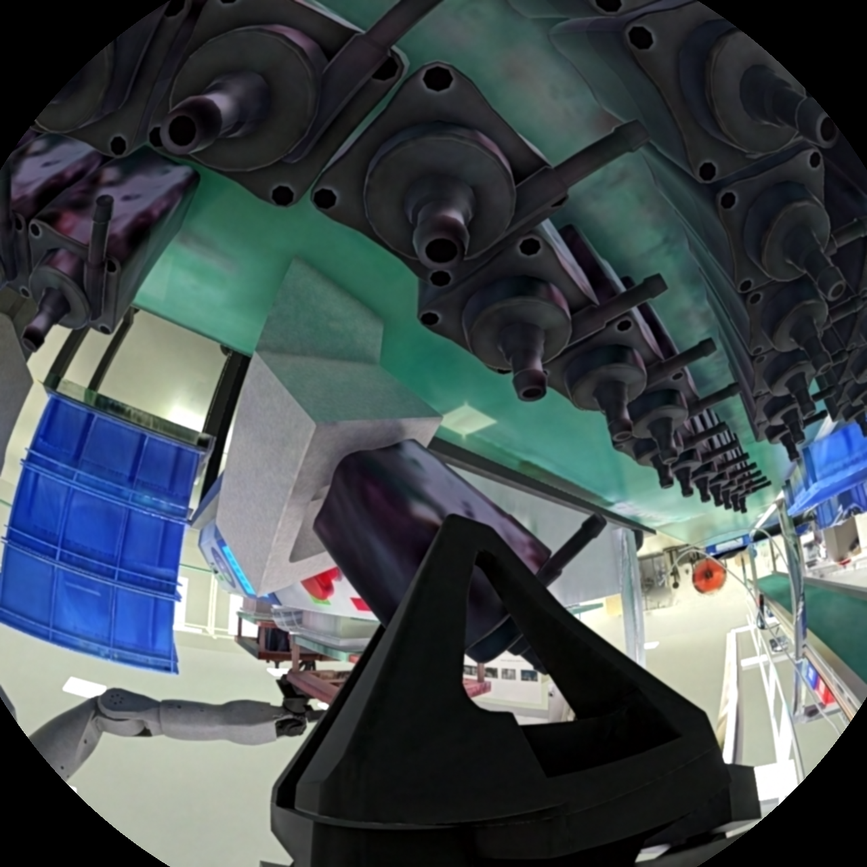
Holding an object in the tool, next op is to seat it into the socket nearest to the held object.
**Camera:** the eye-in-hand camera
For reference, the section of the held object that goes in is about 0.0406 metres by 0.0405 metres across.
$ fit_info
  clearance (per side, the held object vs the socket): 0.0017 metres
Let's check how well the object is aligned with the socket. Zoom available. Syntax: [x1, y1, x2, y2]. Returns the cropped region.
[260, 270, 680, 690]
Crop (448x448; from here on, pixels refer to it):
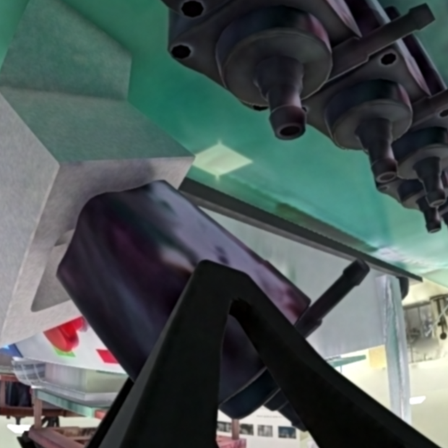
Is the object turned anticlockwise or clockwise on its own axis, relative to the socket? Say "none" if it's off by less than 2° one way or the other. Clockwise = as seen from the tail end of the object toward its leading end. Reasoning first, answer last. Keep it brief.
Across its leading end, its midline runs from (92, 264) to (132, 184)
Matched to the socket, that would run from (90, 265) to (134, 183)
So it's rolled about 4° anticlockwise
So: Anticlockwise
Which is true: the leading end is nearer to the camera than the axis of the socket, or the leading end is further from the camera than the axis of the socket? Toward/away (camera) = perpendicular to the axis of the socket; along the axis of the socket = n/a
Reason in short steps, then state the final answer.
Leading end at (110, 227), socket at (88, 264)
Gap along the axis ≈ 4.0 mm
Pushed straight in, it lands at (103, 219)
Its miss has a component of 23.4 px nearer to the camera
Scale that way ≈ 1.27 px/mm
Offset = 23.4 / 1.27 = 18.4 mm
So: Nearer
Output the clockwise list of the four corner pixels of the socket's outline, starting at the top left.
(59, 231), (149, 212), (108, 285), (27, 315)
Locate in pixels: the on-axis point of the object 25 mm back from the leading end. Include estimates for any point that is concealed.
(160, 281)
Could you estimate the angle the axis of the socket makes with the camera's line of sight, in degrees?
65
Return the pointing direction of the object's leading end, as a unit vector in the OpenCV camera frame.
[-0.69, -0.62, 0.38]
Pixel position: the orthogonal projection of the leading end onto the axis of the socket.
(94, 271)
